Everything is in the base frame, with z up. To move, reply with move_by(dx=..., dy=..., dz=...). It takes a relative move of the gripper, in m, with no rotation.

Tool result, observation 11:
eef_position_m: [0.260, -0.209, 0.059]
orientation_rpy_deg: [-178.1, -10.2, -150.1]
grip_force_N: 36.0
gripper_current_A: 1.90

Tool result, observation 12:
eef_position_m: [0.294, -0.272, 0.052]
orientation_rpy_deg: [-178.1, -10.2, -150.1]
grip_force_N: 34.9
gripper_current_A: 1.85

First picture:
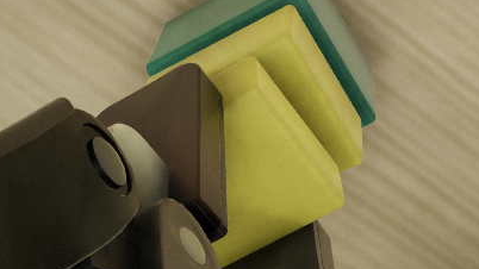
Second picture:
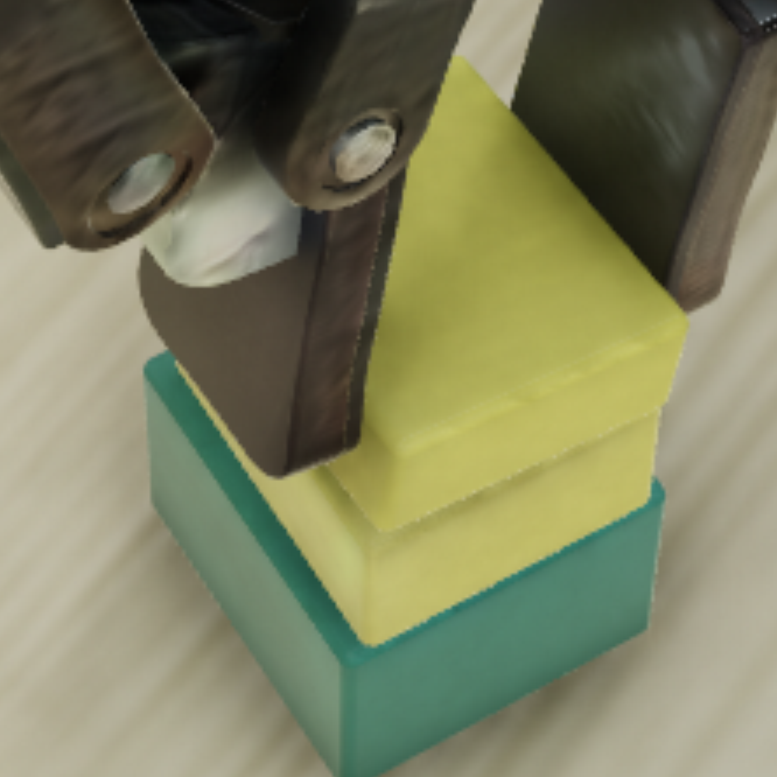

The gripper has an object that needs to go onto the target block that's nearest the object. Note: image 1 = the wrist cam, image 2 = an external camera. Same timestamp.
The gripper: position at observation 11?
[0.260, -0.209, 0.059]
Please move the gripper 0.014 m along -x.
move_by(dx=-0.014, dy=0.000, dz=0.000)
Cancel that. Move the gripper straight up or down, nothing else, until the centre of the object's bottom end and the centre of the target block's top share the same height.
move_by(dx=0.000, dy=0.000, dz=-0.007)
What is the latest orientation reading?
[-178.1, -10.2, -150.1]
